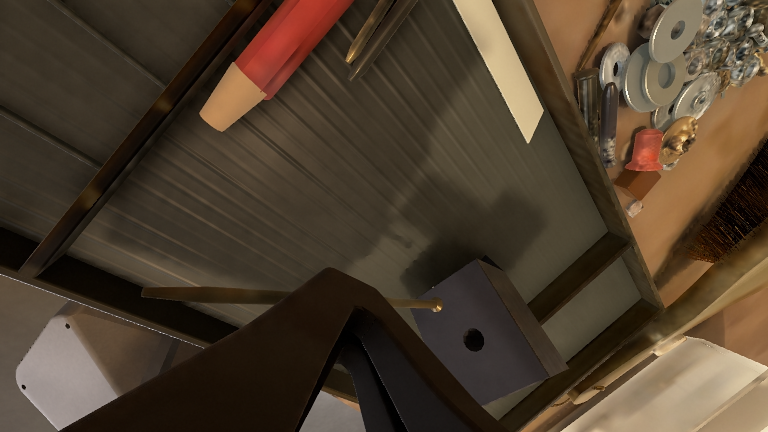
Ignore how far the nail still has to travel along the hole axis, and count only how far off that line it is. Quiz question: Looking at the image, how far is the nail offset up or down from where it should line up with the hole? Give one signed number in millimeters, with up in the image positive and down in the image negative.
+10 mm
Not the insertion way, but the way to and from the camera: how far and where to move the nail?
8 mm closer to the camera
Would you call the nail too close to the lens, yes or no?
No
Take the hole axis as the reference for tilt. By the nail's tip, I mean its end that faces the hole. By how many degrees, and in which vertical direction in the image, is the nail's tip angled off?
3° up
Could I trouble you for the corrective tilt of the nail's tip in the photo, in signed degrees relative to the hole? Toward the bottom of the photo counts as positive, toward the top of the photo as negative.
+3°
